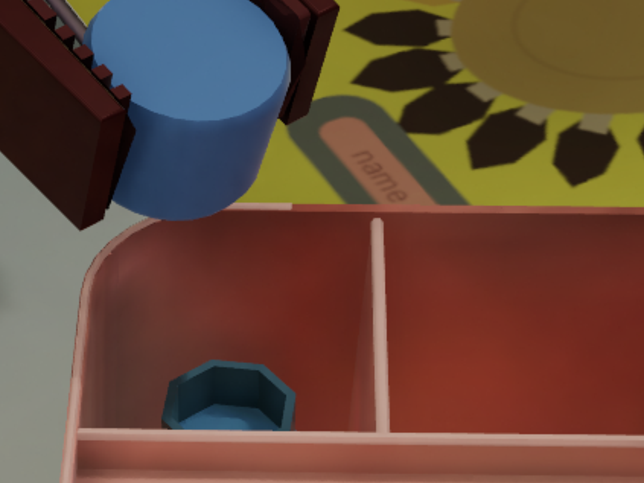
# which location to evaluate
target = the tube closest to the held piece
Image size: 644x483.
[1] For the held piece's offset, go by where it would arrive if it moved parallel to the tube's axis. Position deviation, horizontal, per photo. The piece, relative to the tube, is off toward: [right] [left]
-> Left

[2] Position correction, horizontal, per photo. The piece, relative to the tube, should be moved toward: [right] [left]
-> Right

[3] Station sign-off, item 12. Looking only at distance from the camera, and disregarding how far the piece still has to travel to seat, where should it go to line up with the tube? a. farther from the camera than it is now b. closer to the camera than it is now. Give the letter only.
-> b

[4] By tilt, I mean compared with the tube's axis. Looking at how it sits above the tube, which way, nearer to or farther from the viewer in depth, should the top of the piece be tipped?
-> Away from the viewer

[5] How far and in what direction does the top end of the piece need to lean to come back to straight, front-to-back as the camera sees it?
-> 9° away from the camera

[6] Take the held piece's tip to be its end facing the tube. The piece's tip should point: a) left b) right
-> b

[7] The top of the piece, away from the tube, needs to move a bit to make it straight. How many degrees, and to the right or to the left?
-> 9° to the left

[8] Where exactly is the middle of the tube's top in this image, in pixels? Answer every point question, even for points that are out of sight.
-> (228, 405)

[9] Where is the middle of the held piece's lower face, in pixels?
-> (166, 154)

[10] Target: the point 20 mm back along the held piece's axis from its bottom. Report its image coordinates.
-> (188, 53)

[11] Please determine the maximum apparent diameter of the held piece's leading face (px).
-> 183 px

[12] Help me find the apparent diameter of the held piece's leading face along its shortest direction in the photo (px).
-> 134 px

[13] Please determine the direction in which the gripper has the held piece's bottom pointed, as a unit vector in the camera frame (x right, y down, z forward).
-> [-0.12, 0.60, 0.79]

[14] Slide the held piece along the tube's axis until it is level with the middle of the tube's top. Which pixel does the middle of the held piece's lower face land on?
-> (169, 385)

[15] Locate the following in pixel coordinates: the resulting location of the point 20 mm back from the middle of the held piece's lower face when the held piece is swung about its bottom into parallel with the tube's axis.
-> (165, 36)
